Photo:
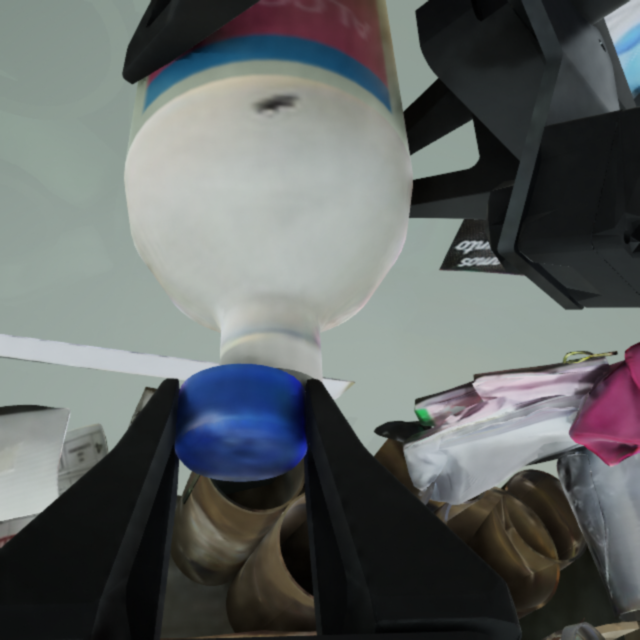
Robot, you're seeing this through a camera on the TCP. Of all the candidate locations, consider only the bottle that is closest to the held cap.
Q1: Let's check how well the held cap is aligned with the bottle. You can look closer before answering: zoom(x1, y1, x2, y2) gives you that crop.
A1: zoom(70, 230, 360, 520)
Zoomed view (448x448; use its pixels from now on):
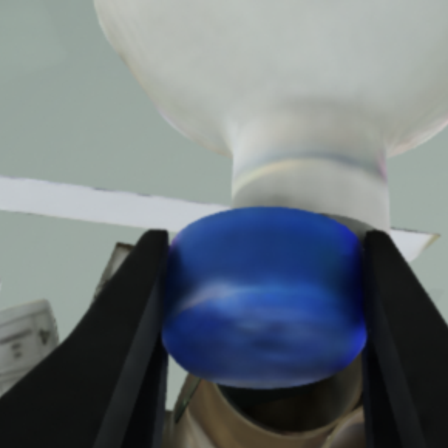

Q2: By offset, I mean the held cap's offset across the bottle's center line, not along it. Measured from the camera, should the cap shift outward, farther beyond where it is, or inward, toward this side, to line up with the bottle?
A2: Outward

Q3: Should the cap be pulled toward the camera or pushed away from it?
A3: pushed

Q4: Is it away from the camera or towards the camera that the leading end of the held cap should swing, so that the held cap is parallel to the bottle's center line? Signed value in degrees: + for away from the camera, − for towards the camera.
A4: 0

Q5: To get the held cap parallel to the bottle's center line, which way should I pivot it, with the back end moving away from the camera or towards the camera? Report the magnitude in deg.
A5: 0°
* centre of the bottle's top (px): (310, 254)
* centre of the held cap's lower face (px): (266, 256)
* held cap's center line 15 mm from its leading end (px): (264, 352)
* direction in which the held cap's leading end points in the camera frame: [-0.04, -0.82, 0.57]
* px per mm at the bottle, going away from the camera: 3.2
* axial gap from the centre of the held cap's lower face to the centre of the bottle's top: 2 mm
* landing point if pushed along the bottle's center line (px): (267, 244)
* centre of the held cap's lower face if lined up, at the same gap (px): (310, 266)
